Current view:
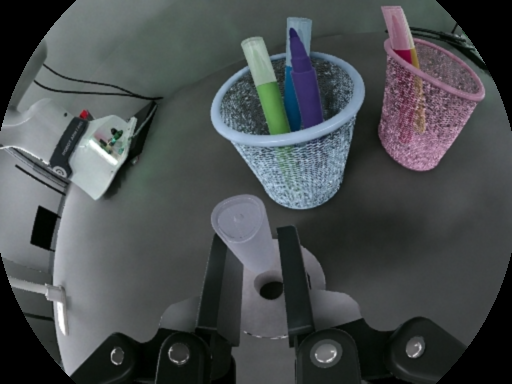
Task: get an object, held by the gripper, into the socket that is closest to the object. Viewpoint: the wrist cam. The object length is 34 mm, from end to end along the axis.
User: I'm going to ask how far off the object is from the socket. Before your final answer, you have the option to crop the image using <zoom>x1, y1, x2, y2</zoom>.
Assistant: <zoom>190, 160, 360, 330</zoom>
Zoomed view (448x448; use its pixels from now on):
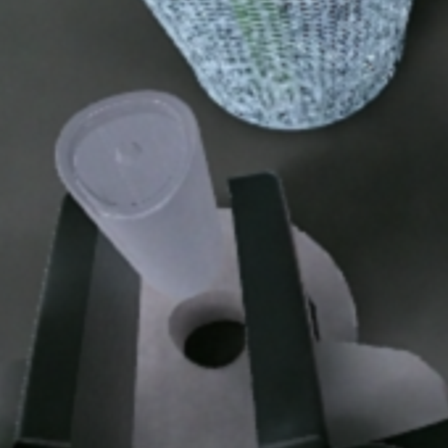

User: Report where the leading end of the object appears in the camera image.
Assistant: (179, 253)

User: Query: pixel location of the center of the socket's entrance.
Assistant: (211, 327)

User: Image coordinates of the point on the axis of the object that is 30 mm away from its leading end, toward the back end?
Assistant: (135, 167)

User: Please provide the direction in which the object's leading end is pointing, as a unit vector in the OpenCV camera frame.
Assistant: [0.17, 0.62, 0.77]

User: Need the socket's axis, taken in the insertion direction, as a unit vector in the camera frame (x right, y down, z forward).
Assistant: [0.17, 0.72, 0.67]

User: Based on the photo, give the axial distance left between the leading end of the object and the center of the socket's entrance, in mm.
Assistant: 27.4 mm

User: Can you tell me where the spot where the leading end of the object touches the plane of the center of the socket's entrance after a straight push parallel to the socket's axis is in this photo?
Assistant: (200, 308)

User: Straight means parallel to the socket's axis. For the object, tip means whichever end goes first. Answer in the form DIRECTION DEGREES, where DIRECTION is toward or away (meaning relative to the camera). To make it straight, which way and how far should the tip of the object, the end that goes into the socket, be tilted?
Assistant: toward 8.0

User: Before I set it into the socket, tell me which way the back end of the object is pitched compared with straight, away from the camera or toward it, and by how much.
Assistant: Toward the camera by 8.0°

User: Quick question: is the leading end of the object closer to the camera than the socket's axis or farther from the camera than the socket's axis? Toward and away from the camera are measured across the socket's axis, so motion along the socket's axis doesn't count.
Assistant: farther

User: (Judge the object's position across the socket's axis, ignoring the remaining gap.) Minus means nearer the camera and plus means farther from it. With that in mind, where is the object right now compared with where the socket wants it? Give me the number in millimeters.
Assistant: +4.8 mm
